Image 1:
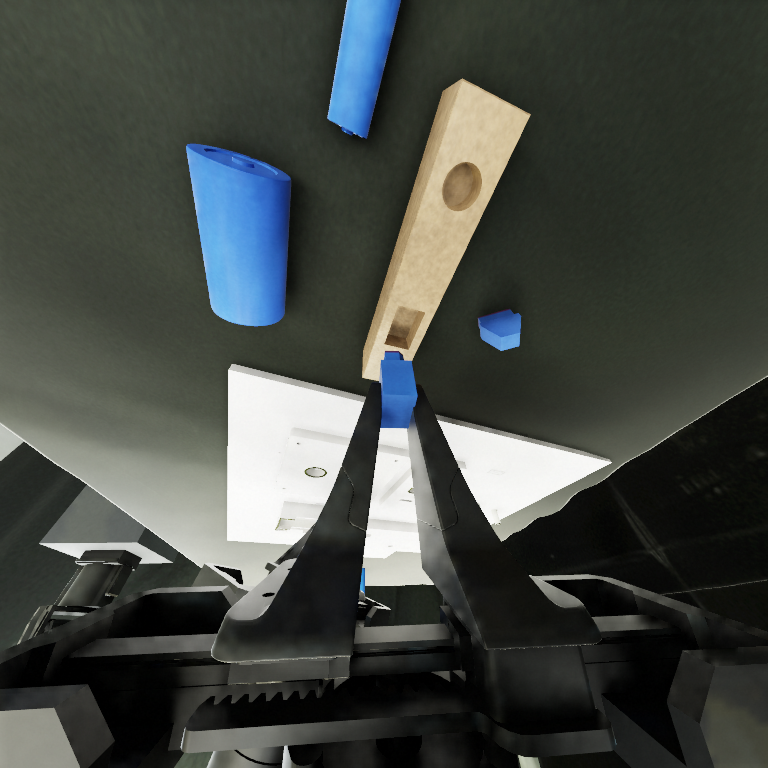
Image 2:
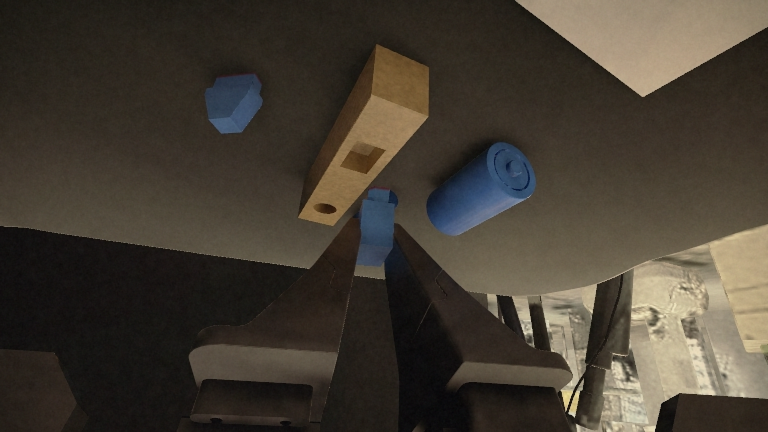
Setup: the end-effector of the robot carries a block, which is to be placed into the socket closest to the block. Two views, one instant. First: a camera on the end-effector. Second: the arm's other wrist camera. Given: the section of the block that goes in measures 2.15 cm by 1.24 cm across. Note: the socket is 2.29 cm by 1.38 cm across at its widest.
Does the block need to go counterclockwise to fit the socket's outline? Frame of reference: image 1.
No
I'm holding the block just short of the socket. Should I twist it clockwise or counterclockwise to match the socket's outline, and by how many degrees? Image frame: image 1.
Clockwise, 13 degrees.
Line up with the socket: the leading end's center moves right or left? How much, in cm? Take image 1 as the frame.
right, 0.8 cm
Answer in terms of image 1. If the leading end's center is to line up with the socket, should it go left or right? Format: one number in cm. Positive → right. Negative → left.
0.8
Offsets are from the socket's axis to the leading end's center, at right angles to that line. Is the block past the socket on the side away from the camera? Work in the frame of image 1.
Yes
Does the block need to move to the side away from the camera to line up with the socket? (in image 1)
No
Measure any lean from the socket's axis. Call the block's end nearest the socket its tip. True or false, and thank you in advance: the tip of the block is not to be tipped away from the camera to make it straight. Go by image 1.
False
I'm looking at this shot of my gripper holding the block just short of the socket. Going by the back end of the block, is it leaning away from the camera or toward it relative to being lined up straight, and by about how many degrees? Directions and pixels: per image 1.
Away from the camera, 3°
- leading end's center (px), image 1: (392, 365)
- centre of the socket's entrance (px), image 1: (403, 329)
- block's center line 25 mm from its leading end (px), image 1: (396, 409)
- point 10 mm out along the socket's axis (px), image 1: (405, 340)
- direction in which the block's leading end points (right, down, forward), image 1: [-0.04, -0.73, 0.68]
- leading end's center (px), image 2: (375, 197)
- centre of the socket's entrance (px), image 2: (361, 158)
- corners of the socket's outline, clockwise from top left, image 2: (356, 140), (386, 150), (366, 174), (339, 166)
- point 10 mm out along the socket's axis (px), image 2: (360, 177)
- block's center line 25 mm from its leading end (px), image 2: (371, 252)
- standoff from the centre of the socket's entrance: 2.2 cm
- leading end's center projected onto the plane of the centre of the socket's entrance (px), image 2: (379, 154)
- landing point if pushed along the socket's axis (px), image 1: (389, 338)
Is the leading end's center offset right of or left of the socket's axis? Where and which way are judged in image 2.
right
